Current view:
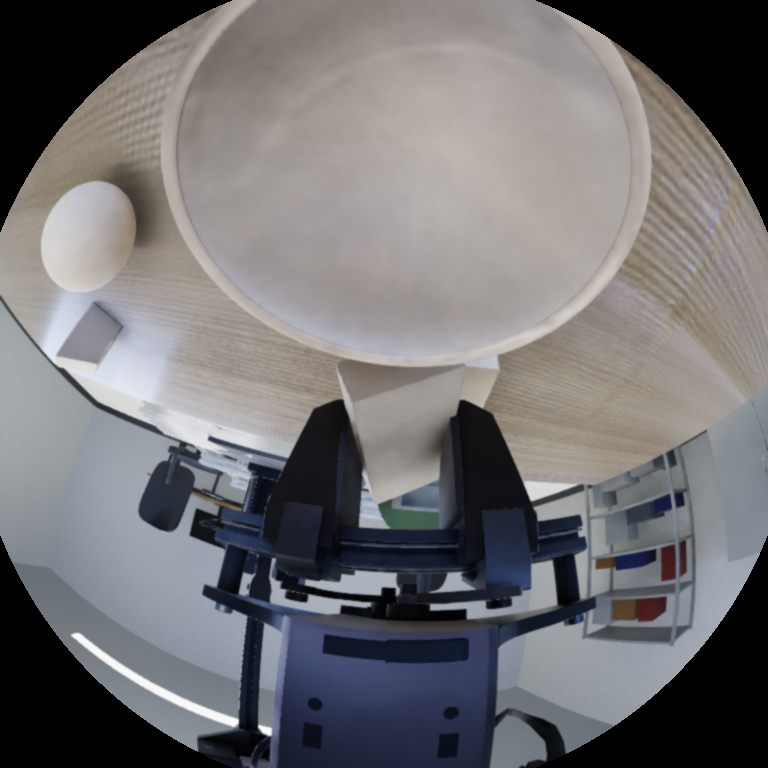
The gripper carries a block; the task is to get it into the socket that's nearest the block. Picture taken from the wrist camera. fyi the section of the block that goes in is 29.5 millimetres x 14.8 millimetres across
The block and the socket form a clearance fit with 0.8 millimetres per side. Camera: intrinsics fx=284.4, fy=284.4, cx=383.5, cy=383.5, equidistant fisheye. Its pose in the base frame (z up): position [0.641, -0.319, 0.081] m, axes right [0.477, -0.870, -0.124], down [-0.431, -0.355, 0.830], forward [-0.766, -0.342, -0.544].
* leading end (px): (402, 477)
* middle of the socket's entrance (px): (430, 492)
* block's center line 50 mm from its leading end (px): (400, 392)
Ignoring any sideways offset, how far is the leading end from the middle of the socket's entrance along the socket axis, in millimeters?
Unclear when looking along the axis: roughly 27 to 43 mm. A look from the side would settle it.
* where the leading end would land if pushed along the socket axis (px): (404, 494)
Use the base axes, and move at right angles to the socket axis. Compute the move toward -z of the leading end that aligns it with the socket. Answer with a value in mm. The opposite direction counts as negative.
2
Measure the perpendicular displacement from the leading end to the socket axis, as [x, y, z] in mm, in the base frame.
[7.5, -11.2, -2.0]
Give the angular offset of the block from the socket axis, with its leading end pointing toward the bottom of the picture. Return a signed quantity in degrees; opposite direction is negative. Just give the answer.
12
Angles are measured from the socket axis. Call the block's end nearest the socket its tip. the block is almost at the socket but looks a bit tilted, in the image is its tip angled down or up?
its tip is angled down.
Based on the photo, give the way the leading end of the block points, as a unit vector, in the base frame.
[-0.81, -0.55, 0.20]
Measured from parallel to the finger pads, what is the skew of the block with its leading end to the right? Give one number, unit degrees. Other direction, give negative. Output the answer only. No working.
0
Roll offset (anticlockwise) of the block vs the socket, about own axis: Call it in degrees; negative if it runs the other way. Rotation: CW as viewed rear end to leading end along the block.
30
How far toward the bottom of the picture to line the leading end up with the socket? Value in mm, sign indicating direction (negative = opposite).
0
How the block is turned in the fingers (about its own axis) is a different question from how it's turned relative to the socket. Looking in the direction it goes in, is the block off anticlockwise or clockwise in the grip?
anticlockwise
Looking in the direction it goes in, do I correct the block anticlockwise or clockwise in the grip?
clockwise
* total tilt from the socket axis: 12°
